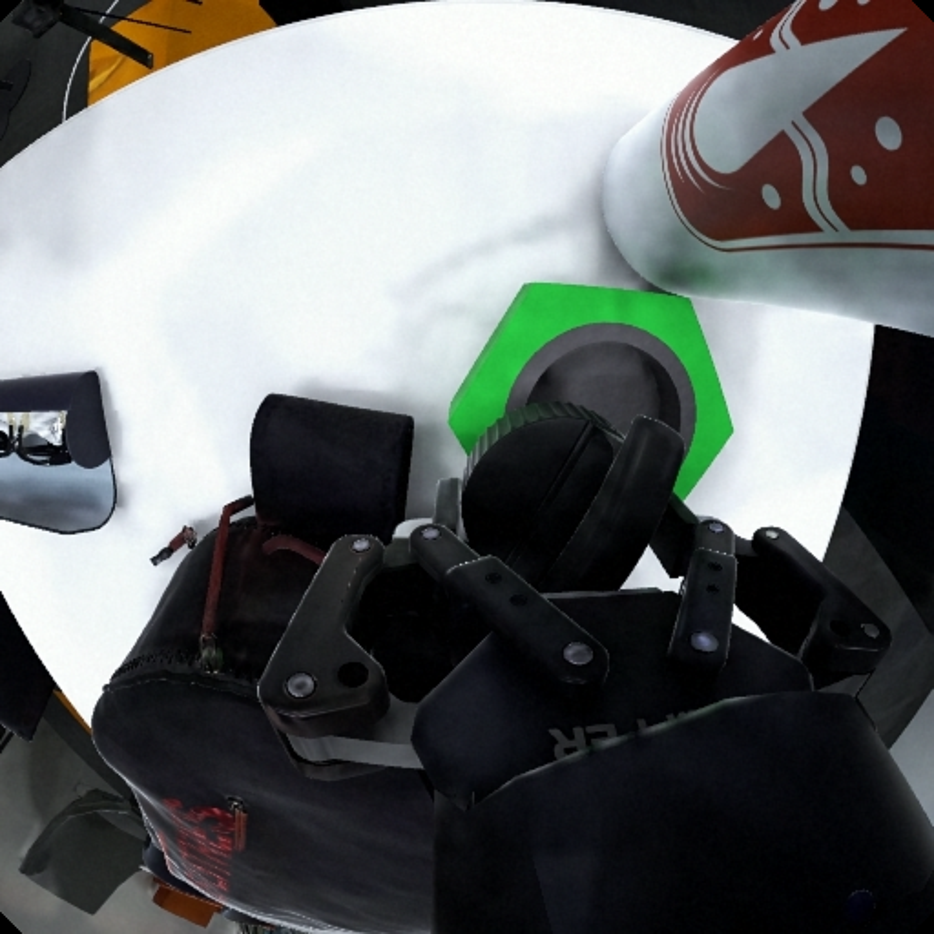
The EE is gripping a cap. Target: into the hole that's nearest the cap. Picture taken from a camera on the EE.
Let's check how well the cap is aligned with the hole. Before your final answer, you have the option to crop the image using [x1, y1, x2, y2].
[270, 210, 720, 660]
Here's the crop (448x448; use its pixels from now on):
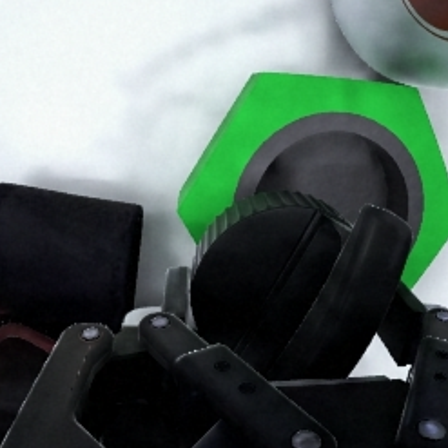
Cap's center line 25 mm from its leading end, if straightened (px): (288, 301)
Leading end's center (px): (276, 271)
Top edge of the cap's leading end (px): (282, 188)
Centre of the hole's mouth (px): (333, 215)
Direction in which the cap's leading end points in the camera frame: [0.00, -0.39, 0.92]

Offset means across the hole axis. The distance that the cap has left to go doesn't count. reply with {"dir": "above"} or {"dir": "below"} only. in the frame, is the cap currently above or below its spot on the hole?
{"dir": "below"}
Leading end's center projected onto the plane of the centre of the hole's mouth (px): (272, 261)
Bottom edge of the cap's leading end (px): (270, 342)
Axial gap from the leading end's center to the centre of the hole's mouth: 10 mm

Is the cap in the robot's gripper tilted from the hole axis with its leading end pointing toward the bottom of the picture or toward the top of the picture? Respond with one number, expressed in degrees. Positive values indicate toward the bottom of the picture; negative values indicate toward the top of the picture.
-1
